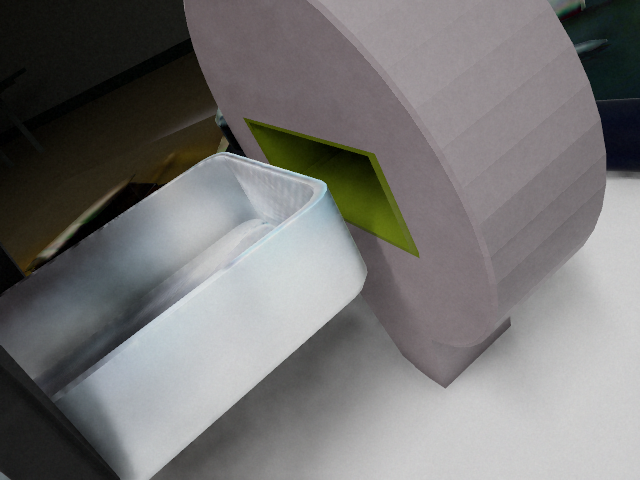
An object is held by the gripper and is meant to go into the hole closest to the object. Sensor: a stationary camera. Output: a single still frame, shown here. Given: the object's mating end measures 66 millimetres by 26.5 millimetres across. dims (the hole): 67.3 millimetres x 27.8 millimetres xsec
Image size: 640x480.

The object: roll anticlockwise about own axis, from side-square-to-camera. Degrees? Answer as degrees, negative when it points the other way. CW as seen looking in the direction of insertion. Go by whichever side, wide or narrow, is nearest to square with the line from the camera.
-27.1
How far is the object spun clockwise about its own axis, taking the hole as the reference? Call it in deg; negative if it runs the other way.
-0.1
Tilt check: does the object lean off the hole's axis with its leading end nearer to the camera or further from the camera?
further
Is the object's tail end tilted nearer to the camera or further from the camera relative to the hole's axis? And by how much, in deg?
nearer, 4.1°
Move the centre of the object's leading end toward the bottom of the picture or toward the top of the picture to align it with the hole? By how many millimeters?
up, 1 mm
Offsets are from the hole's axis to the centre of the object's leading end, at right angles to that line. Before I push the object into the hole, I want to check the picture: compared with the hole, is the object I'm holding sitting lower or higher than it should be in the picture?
lower
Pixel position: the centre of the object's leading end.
x=288, y=203
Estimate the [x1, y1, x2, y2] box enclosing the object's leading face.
[222, 150, 374, 272]
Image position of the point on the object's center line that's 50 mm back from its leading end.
x=133, y=322
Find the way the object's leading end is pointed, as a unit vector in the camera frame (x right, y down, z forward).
[0.74, -0.60, 0.31]
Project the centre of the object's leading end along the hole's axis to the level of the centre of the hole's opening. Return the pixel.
x=321, y=178
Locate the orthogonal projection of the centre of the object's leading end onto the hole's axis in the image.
x=285, y=202
